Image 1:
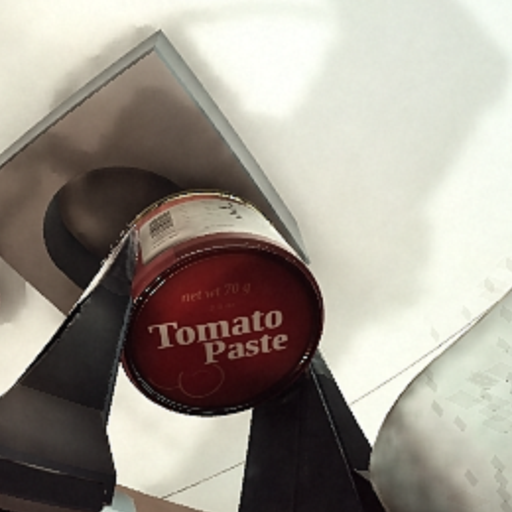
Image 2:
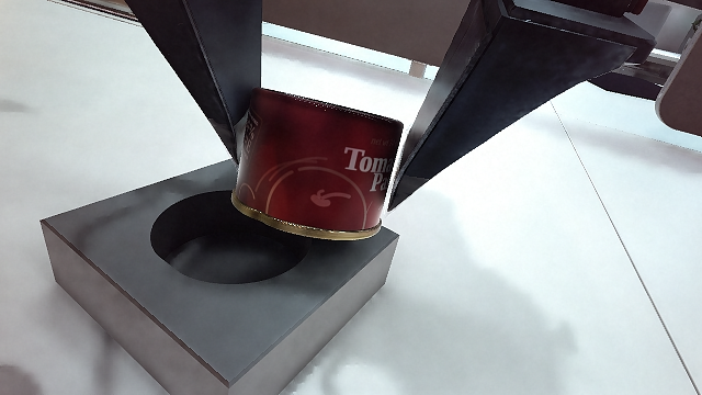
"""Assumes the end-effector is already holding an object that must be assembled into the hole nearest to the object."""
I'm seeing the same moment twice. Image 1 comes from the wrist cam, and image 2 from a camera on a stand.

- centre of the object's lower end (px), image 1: (199, 271)
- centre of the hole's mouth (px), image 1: (124, 241)
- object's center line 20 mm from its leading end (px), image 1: (211, 302)
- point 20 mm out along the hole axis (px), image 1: (116, 281)
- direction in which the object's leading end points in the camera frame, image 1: [-0.11, -0.33, 0.94]
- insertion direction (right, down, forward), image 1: [0.03, -0.55, 0.83]
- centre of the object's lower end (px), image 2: (307, 210)
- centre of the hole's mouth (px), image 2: (235, 229)
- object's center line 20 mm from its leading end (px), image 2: (319, 157)
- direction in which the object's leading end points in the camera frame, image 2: [-0.23, 0.95, 0.24]
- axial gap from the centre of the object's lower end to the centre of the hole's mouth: 9.8 mm
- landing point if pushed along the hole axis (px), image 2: (304, 232)
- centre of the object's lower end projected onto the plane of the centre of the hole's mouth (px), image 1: (198, 252)
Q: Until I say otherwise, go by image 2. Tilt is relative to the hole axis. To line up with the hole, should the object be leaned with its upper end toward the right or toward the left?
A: Its upper end should be leaned toward the left.
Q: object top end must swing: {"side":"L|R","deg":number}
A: {"side":"L","deg":5}
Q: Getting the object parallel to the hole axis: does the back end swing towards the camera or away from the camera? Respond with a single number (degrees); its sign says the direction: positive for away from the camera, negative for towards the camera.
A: -16
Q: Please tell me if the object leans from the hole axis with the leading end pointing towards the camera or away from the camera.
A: towards
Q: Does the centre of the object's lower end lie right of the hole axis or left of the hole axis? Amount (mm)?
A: 24.7 mm right
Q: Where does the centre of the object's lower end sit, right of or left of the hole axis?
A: right
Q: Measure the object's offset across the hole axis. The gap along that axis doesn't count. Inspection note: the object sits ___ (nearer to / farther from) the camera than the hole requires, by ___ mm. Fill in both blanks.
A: Farther from, 1.9 mm
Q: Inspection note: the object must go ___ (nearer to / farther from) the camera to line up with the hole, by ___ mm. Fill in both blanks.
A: Nearer to, 1.9 mm
